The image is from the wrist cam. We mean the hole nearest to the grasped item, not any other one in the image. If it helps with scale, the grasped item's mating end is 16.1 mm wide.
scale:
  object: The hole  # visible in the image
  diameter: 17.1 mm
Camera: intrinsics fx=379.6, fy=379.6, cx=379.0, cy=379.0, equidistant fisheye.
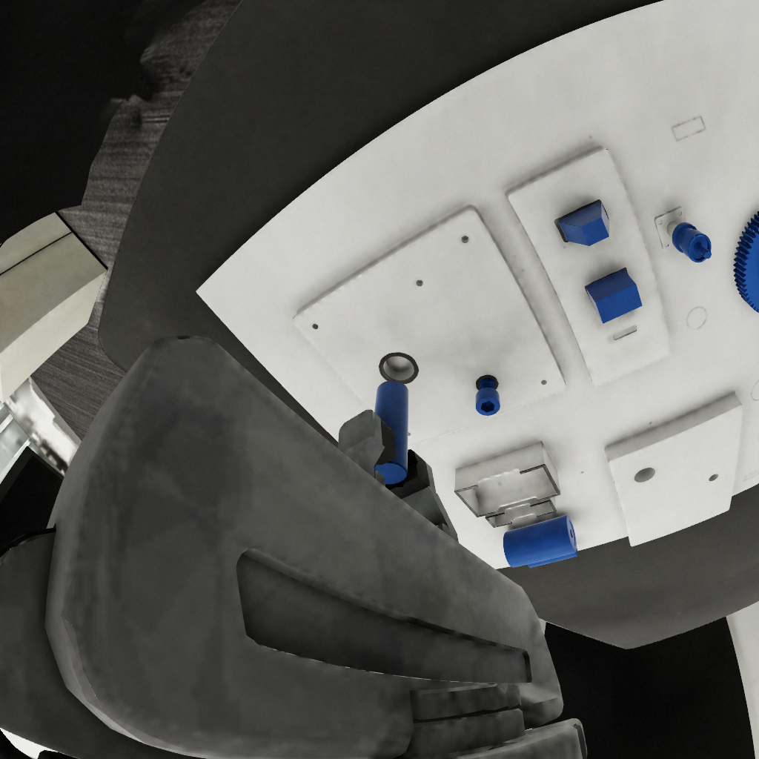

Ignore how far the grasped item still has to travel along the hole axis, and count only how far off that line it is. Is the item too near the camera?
Yes
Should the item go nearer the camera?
No
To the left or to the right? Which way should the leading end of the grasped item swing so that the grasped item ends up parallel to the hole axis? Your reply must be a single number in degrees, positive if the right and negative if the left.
7
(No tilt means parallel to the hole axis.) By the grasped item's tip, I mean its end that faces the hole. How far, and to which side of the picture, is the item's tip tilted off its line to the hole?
7° to the left
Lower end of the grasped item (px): (392,392)
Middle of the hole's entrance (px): (398,369)
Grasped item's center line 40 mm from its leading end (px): (389,454)
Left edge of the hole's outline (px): (383,365)
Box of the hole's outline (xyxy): [383, 356, 414, 381]
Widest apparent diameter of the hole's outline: 31 px
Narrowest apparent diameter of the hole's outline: 25 px
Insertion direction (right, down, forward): [0.18, -0.62, 0.76]
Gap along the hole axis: 21.5 mm
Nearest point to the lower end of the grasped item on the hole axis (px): (392,394)
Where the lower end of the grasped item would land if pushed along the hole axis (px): (398,366)
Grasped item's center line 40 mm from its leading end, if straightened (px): (377,452)
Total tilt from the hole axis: 7°
